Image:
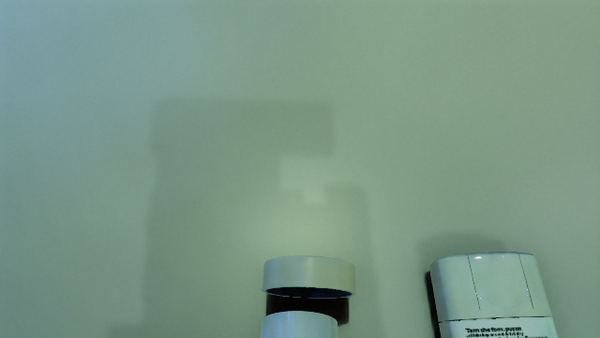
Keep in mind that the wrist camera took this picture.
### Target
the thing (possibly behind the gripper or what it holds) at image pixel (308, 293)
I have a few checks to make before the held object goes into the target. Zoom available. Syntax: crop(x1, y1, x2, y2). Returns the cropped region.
crop(200, 158, 380, 338)
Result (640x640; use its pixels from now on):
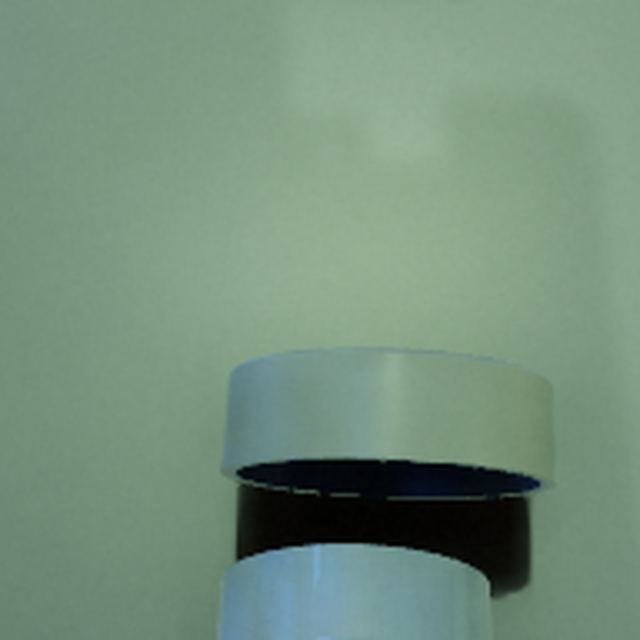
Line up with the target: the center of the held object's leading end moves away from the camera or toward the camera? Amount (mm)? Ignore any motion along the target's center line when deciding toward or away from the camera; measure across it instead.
Hard to tell from this view: somewhere between 11.0 mm toward and 4.0 mm away. A closer look or another angle would help.
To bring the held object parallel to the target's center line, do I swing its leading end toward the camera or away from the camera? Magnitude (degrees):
toward, 13°
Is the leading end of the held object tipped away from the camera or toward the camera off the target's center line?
away
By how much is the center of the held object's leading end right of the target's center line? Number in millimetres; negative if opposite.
-3.4
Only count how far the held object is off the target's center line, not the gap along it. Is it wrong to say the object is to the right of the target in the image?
Yes
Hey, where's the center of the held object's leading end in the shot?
(355, 586)
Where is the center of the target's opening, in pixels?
(387, 480)
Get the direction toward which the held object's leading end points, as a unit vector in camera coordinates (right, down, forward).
[0.02, -0.79, 0.61]
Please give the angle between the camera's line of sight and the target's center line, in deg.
84°
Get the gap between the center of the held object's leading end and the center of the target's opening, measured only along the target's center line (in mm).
11.7 mm
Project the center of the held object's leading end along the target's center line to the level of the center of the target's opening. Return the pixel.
(359, 480)
